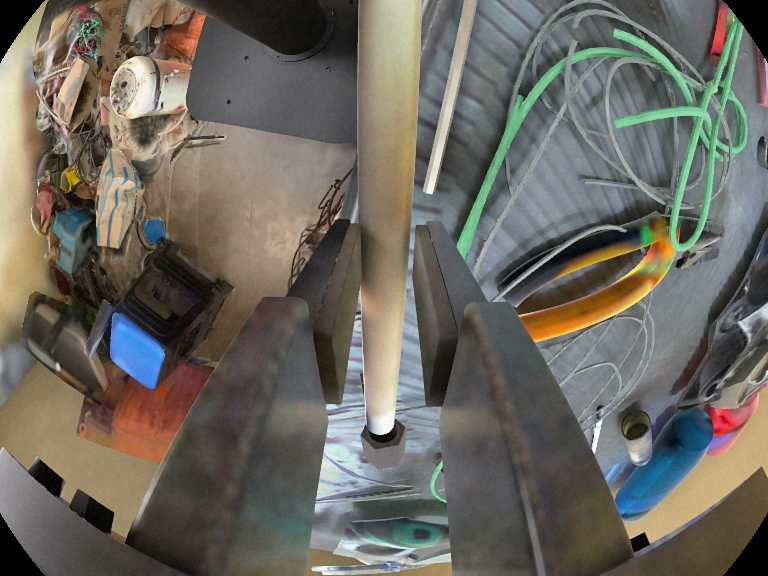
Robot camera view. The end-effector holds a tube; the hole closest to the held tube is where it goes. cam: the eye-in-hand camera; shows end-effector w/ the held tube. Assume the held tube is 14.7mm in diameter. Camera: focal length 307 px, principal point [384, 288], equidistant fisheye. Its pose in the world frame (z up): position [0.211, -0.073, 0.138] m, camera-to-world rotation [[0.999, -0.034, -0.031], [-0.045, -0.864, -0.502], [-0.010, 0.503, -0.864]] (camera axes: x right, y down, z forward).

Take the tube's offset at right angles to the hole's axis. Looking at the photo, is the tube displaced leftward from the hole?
Yes
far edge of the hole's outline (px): [381, 419]
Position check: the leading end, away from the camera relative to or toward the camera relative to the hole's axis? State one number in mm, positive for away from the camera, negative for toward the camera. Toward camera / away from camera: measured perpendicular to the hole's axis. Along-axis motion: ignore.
-2.1
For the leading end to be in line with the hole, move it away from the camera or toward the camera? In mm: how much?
away, 2.1 mm
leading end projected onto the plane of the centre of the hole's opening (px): [381, 434]
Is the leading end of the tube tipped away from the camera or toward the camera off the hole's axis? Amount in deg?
away, 6°
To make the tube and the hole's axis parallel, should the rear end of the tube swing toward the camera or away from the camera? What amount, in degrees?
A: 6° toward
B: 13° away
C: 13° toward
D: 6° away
D
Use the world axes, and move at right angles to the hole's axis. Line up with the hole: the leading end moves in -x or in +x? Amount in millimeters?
+x, 1.0 mm
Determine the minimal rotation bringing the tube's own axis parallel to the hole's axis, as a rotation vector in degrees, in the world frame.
[-6, 0, 4]
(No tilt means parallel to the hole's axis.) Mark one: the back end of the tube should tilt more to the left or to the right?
left
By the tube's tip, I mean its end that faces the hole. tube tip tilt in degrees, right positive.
-3
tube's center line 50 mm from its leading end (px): [381, 364]
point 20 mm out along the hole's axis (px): [381, 410]
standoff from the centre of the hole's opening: 11.4 mm
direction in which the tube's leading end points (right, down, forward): [-0.02, 0.81, 0.59]
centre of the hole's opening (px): [383, 431]
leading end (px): [380, 423]
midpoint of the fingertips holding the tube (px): [387, 251]
